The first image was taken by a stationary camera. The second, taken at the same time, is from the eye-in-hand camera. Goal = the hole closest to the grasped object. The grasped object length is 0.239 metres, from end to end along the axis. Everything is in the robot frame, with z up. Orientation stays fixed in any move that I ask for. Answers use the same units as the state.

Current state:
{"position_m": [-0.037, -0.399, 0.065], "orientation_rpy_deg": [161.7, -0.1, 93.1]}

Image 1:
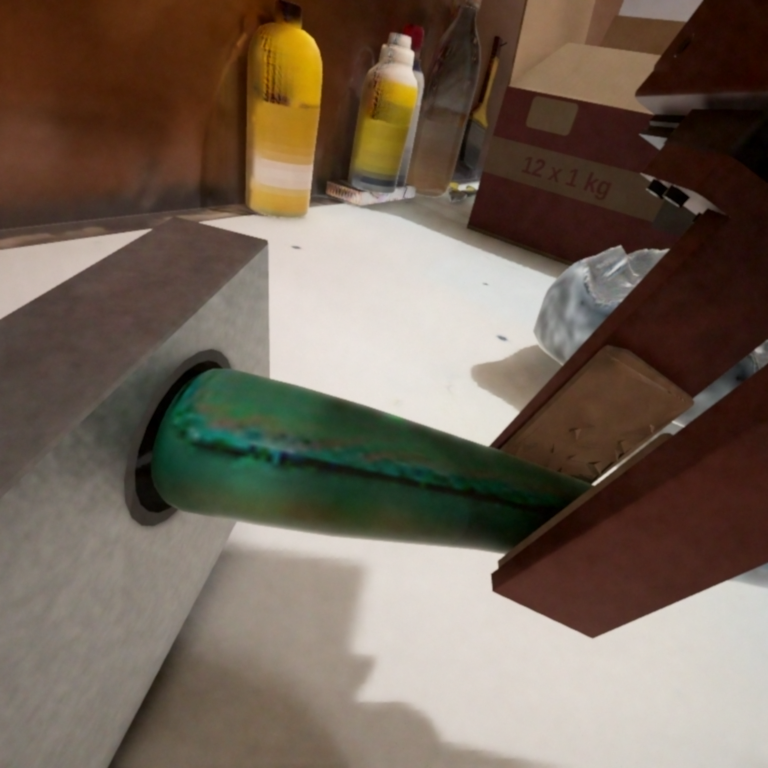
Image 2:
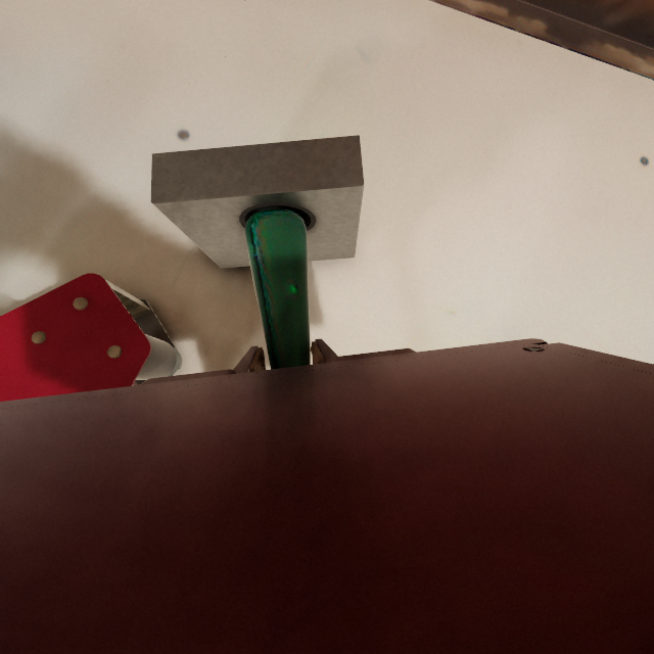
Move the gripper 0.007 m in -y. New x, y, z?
[-0.037, -0.406, 0.065]
